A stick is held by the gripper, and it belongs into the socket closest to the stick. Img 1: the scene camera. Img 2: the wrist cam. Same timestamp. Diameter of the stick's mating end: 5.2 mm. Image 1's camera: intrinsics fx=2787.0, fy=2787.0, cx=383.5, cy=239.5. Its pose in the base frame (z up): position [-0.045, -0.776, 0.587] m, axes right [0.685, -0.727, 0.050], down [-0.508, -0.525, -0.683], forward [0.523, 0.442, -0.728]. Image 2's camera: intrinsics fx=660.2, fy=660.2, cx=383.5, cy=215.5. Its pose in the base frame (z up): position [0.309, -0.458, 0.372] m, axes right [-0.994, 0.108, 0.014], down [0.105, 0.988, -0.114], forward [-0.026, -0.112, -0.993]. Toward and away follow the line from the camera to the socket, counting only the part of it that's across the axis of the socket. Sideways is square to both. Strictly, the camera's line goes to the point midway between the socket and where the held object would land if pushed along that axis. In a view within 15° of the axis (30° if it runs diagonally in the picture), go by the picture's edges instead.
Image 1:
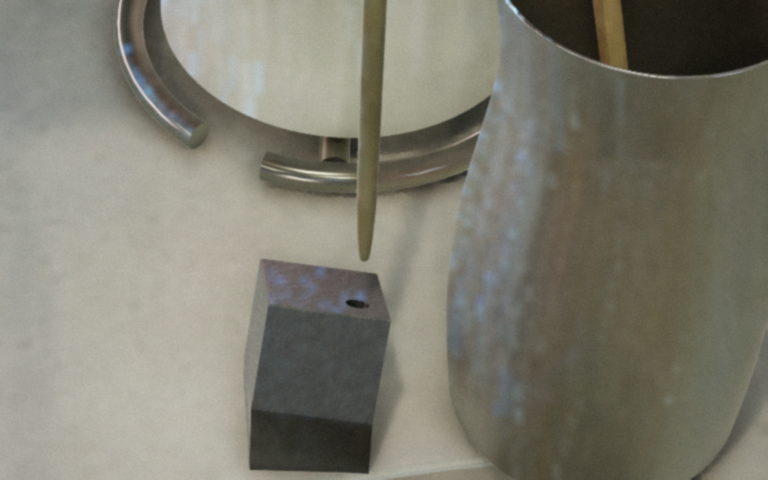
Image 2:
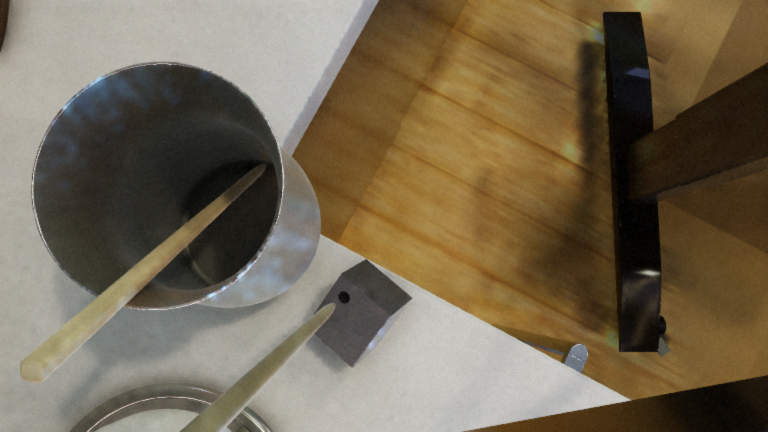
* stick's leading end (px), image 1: [364, 260]
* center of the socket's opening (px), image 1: [357, 304]
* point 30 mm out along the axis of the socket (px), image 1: [376, 195]
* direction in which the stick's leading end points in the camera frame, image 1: [-0.04, 0.80, 0.59]
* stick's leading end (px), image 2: [333, 305]
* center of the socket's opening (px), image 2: [344, 297]
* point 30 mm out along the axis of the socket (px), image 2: [314, 317]
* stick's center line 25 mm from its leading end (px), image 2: [323, 314]
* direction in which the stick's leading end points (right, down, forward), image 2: [0.09, -0.03, 1.00]
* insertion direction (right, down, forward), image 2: [0.40, -0.19, 0.90]
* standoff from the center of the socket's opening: 12.4 mm
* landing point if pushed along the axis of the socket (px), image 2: [344, 297]
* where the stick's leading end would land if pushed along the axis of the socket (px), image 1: [356, 304]
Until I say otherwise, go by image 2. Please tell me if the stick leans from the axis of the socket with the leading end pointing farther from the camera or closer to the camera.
farther
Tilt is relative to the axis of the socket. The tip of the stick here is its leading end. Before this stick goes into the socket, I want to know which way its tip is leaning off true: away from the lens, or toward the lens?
Away from the lens
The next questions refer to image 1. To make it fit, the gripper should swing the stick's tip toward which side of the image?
Left
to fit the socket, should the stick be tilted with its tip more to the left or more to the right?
left
